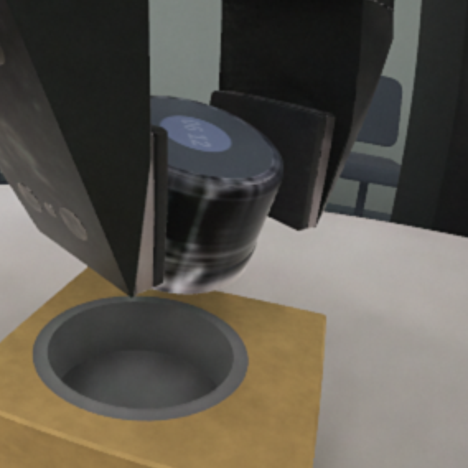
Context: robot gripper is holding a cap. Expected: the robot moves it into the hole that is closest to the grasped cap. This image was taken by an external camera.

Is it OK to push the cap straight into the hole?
No. Swing the cap's top 11° left and 18° away from the camera, pivoting on its leading end. Shift the cap 3.3 mm left and 11.3 mm towards the camera. Then push it straight in.
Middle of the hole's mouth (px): (140, 346)
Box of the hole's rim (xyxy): [47, 302, 233, 408]
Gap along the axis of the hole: 17.8 mm
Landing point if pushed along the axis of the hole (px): (160, 315)
